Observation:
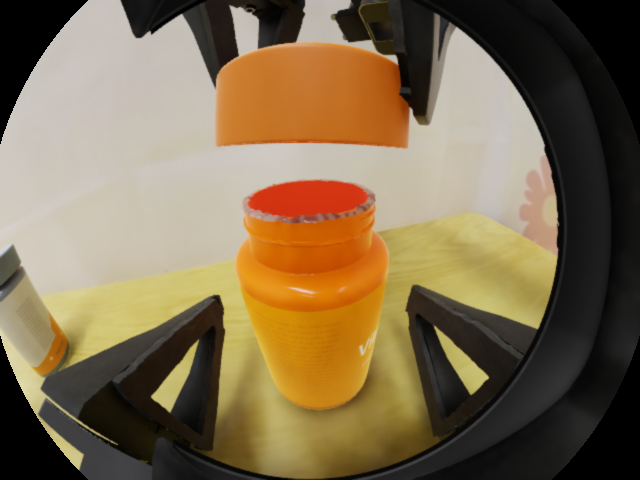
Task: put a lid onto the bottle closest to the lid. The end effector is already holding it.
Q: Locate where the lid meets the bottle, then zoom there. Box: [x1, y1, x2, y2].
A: [130, 0, 480, 350]
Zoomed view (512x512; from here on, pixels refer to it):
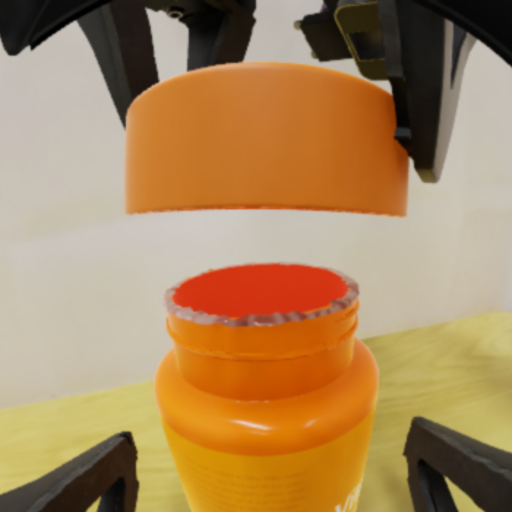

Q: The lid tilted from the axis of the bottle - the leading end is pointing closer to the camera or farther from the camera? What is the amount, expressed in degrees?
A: 4.1° closer

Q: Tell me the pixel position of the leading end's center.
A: [265, 208]

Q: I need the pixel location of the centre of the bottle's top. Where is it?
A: [261, 282]

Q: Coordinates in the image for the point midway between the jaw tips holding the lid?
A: [268, 163]

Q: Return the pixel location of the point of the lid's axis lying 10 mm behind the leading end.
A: [266, 156]

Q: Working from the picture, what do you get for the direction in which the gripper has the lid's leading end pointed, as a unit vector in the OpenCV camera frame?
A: [-0.02, 0.91, 0.41]

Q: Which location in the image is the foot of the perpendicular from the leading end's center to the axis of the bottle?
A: [257, 208]

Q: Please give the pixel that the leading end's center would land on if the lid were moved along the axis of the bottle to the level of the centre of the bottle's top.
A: [269, 286]
